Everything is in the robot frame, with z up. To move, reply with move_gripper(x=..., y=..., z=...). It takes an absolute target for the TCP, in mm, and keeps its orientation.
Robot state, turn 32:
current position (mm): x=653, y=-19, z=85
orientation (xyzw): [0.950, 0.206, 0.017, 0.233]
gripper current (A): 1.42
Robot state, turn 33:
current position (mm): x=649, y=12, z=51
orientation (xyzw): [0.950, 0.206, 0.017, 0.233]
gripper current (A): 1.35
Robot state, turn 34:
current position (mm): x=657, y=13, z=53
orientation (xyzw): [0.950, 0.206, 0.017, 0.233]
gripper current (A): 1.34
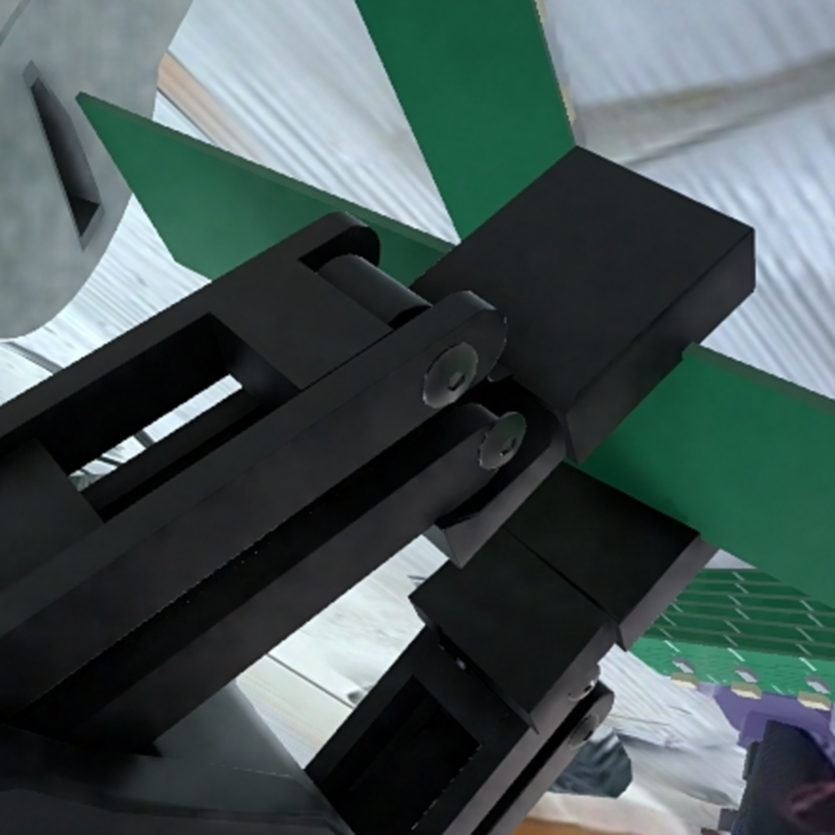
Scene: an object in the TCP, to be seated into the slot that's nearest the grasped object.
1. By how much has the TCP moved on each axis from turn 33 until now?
x=8, y=1, z=2
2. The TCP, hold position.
move_gripper(x=657, y=13, z=53)
